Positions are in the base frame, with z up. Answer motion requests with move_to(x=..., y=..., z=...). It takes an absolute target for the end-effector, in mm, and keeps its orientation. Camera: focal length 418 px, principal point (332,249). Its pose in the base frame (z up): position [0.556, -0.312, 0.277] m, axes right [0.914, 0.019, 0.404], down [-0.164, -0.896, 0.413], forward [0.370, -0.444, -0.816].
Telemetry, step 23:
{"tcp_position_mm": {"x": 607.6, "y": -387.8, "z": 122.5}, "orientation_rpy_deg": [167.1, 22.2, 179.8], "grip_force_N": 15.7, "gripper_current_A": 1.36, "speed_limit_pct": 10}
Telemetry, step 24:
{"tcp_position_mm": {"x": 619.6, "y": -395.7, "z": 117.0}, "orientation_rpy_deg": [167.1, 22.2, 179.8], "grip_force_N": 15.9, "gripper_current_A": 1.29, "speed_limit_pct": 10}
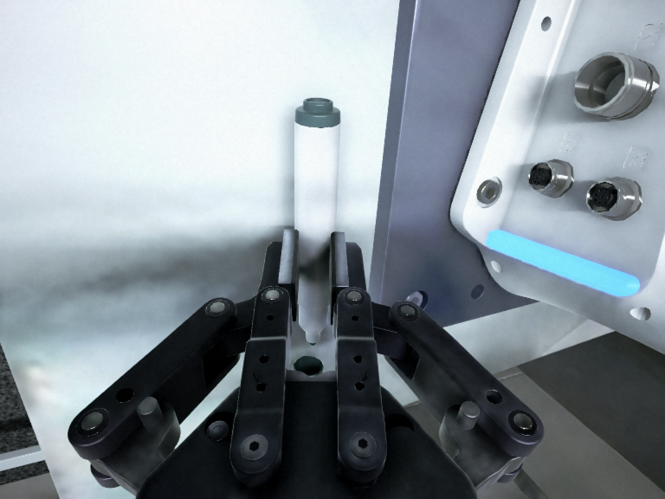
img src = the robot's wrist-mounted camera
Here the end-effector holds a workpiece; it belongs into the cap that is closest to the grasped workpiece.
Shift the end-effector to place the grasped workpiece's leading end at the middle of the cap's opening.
move_to(x=618.1, y=-412.5, z=114.1)
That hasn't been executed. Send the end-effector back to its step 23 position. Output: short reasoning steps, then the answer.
Now at {"x": 619.6, "y": -395.7, "z": 117.0}
Move by {"x": -12.0, "y": 7.9, "z": 5.5}
x: 619.6 - 12.0 = 607.6
y: -395.7 + 7.9 = -387.8
z: 117.0 + 5.5 = 122.5
Answer: move_to(x=607.6, y=-387.8, z=122.5)
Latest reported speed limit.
10%
